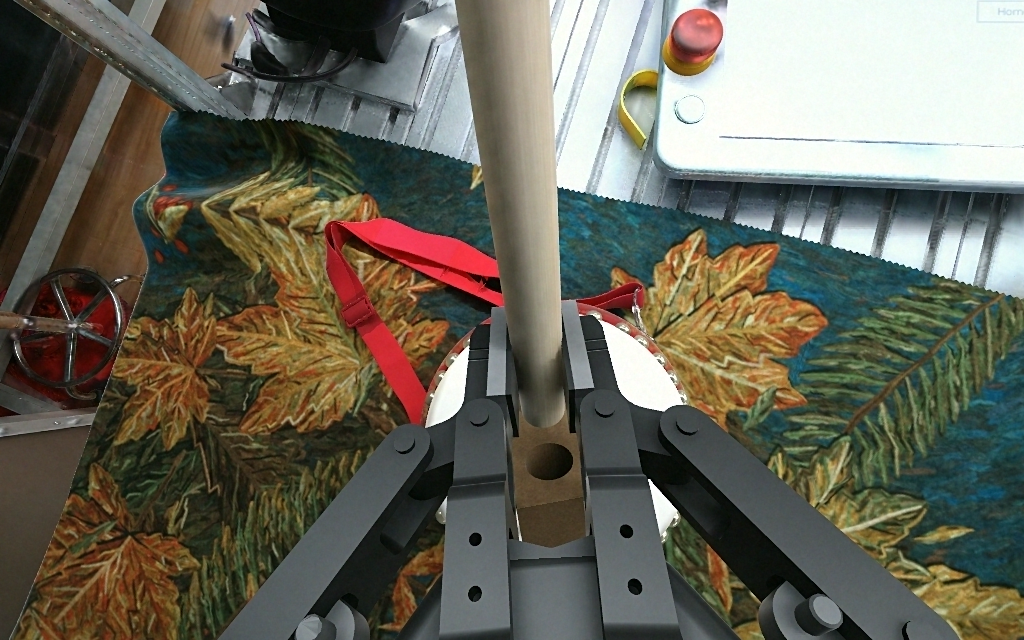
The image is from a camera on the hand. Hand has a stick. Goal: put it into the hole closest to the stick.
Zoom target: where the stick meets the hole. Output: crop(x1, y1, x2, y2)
crop(440, 250, 700, 510)
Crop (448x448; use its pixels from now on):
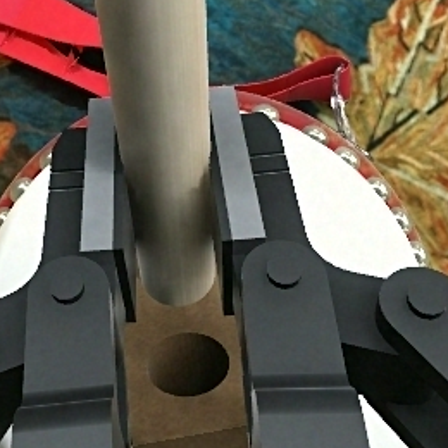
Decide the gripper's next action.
Tilt the stick's tail end 14 deg away from the viewer, pivoting on its leading end. Then slide it straight in.
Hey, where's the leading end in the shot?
[178, 278]
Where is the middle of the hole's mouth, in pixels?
[187, 363]
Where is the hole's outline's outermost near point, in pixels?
[191, 396]
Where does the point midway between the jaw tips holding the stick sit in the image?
[166, 151]
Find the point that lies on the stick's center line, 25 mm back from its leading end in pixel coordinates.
[169, 195]
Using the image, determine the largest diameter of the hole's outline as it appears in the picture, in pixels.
84 px
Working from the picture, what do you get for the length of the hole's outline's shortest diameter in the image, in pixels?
64 px
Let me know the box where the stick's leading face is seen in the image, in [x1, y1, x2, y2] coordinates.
[141, 249, 214, 309]
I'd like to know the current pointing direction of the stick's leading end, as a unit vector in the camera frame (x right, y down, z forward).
[0.11, 0.75, 0.65]
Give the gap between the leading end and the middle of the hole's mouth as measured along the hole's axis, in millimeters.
24.6 mm
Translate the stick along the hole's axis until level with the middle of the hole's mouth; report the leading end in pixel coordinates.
[188, 365]
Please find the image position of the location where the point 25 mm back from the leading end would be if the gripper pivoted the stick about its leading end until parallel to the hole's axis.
[165, 175]
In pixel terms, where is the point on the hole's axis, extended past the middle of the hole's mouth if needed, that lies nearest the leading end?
[176, 276]
